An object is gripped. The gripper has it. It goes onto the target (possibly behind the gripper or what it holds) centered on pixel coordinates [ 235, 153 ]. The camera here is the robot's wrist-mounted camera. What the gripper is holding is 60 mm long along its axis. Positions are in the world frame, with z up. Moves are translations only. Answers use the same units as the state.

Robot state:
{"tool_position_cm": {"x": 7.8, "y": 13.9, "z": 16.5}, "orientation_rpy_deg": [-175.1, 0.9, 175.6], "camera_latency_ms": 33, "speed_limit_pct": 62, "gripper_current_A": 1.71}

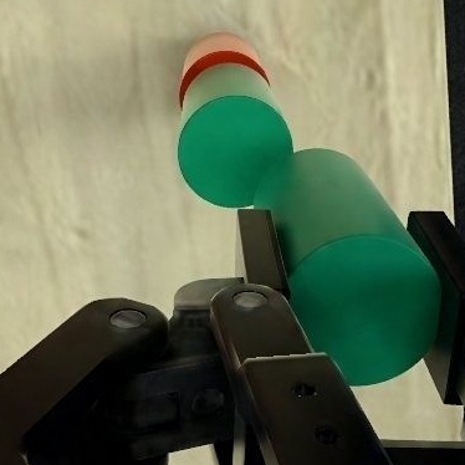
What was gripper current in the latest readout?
1.71 A
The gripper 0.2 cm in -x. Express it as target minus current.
{"x": -0.2, "y": 0.0, "z": 0.0}
